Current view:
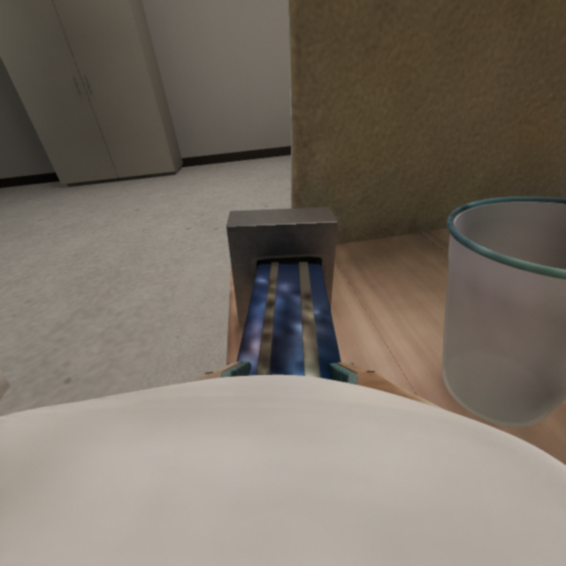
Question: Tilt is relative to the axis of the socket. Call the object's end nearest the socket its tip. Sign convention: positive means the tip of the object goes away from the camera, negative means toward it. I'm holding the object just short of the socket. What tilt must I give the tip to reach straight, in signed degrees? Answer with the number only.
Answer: -4
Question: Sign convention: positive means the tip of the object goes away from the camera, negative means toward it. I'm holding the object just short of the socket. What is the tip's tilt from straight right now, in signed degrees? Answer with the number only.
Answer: 4
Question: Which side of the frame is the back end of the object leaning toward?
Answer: Left
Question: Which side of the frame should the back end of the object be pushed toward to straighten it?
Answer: Right
